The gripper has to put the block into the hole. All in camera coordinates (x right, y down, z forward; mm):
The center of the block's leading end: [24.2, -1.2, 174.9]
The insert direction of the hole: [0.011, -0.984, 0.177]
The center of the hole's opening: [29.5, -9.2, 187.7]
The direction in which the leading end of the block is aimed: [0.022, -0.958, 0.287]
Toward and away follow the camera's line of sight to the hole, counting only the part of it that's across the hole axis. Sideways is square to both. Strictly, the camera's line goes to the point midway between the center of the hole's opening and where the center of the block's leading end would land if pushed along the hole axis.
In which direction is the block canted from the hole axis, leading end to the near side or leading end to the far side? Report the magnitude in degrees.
far side, 7 deg
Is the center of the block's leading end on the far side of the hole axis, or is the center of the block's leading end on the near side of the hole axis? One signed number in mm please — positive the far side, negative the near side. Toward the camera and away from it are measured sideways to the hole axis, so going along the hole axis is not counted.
-11.9
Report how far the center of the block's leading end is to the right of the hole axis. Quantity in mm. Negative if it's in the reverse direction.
-3.5
